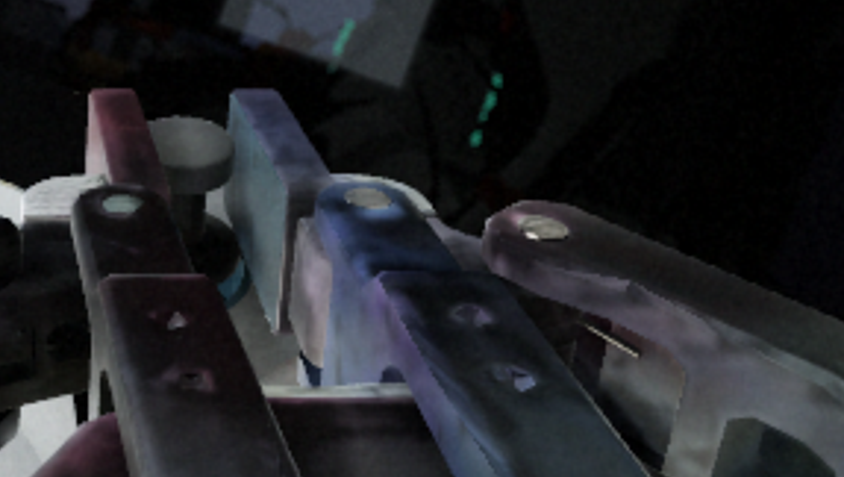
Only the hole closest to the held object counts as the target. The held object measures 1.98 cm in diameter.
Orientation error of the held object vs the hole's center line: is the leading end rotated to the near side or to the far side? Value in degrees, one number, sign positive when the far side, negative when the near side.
-8.5
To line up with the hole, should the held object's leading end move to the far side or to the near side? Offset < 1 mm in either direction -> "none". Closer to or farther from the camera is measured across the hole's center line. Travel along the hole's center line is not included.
none
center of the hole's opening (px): (179, 264)
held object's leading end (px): (178, 255)
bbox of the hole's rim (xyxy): [116, 220, 243, 311]
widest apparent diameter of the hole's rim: 127 px
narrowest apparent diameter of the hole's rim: 91 px
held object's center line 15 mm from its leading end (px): (181, 178)
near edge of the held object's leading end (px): (176, 294)
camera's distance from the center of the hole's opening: 18.0 cm
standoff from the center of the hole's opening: 1.5 mm
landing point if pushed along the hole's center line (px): (178, 262)
